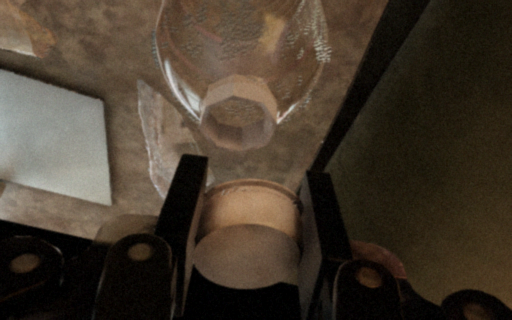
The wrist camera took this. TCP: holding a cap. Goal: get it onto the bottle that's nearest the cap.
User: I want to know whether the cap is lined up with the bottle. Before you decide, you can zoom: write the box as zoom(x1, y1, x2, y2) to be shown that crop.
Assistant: zoom(120, 10, 430, 320)
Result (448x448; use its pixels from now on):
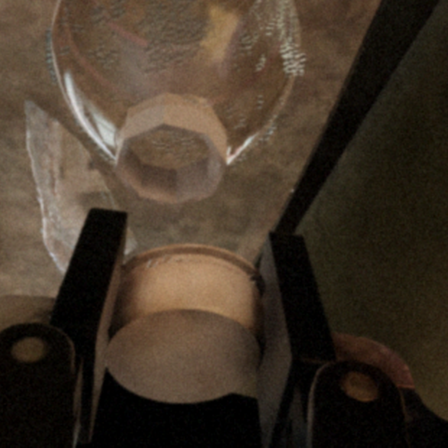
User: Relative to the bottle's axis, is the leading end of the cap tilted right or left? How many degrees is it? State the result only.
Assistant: 0.9° left
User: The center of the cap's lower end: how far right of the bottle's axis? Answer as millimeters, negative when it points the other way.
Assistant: 4.1
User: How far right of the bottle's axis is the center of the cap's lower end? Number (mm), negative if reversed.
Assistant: 4.1
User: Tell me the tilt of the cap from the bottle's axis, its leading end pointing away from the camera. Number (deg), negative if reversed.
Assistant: 5.4
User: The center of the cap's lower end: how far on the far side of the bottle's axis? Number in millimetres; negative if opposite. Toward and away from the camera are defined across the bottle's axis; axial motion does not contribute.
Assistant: 3.8
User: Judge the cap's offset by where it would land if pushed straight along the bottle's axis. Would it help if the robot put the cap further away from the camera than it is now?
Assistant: No
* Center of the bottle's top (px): (170, 168)
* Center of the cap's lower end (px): (186, 300)
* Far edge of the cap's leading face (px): (184, 350)
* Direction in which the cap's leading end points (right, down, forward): [-0.02, -0.65, 0.76]
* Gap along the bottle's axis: 32.5 mm
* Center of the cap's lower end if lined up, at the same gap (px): (165, 287)
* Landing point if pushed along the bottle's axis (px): (188, 181)
